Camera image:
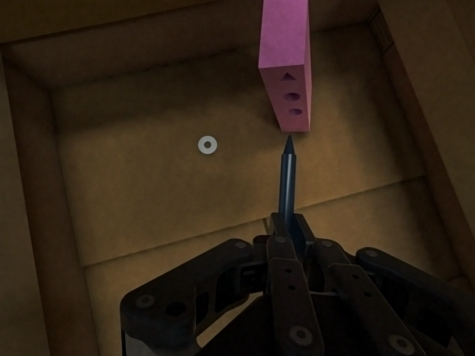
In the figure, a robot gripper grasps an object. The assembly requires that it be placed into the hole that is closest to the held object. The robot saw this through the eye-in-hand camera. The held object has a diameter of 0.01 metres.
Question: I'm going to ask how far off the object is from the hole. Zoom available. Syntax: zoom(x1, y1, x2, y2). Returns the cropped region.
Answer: zoom(190, 50, 340, 200)
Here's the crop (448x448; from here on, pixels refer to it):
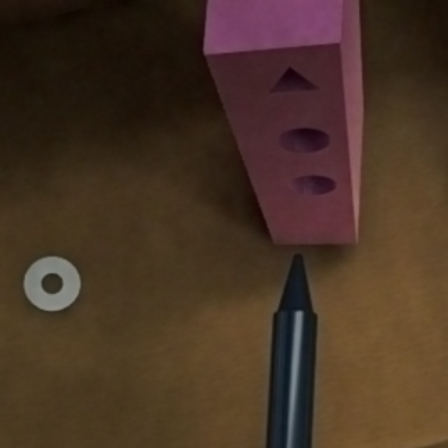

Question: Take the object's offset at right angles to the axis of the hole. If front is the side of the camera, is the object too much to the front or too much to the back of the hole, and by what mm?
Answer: Too much to the front, 4.4 mm.

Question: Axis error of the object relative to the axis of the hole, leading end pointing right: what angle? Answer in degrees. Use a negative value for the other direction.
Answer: 0
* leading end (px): (298, 254)
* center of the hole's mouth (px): (304, 140)
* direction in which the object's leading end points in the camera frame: [0.08, -0.98, 0.17]
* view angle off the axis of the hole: 63°

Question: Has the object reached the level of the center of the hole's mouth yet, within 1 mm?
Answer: no
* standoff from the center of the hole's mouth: 29.9 mm
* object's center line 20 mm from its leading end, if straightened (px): (293, 340)
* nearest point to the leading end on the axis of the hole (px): (297, 260)
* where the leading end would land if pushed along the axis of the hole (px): (305, 132)
